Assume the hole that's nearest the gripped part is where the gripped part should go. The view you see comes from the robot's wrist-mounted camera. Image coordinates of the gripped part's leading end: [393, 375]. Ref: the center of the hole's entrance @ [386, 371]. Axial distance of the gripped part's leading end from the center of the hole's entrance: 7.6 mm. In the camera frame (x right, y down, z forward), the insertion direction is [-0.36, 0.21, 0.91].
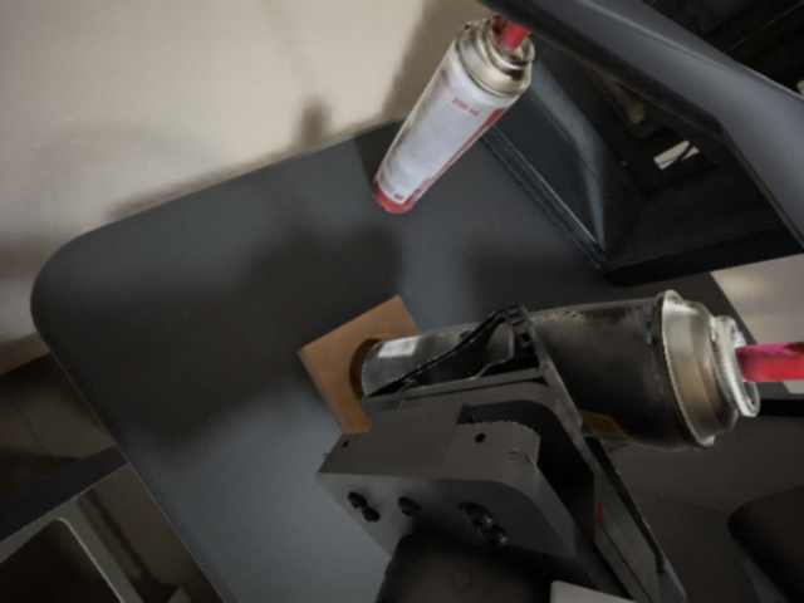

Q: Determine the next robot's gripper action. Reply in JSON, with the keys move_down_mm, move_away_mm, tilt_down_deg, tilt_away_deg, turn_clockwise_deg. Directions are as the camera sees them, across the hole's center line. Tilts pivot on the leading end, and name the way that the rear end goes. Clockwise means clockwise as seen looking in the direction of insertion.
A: {"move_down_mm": -2.9, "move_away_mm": -2.5, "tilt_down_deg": 0, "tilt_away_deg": -17, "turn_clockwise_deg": 0}
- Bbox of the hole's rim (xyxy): [348, 333, 421, 411]
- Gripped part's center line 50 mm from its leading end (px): [445, 374]
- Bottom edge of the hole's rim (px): [387, 411]
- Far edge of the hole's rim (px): [421, 370]
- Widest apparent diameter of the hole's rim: 78 px
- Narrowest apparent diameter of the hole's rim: 72 px
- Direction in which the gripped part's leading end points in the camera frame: [-0.62, 0.18, 0.76]
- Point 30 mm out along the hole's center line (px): [401, 370]
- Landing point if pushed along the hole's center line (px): [389, 375]
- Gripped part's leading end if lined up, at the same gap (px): [390, 371]
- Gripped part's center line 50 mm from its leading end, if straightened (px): [423, 374]
